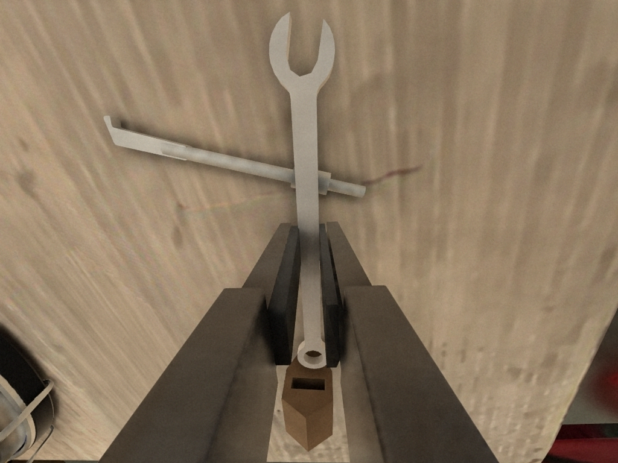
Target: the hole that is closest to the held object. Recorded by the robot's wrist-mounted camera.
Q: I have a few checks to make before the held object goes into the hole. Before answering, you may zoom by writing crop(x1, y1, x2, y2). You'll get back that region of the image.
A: crop(230, 260, 390, 420)
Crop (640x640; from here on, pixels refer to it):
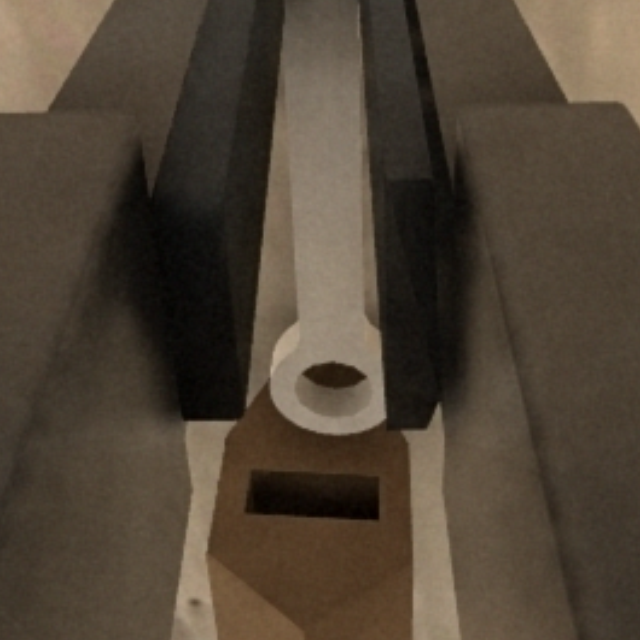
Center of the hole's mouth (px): [312, 494]
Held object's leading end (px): [336, 419]
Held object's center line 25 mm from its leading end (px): [329, 260]
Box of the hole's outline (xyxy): [244, 469, 379, 521]
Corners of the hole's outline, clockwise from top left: [250, 469], [379, 476], [379, 521], [244, 513]
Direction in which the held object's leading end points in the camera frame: [0.04, 0.93, 0.36]
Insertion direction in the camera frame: [0.03, 0.92, 0.38]
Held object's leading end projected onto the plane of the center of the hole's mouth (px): [338, 477]
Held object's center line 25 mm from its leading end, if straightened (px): [330, 266]
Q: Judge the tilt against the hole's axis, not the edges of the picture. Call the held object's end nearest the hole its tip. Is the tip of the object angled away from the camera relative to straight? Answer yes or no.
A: no
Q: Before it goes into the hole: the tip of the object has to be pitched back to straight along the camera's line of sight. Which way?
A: Away from the lens
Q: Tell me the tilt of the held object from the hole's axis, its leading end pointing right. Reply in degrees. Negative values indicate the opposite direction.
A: 0
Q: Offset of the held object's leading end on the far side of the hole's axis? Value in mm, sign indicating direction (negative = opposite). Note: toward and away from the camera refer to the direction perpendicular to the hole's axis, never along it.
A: +1.8
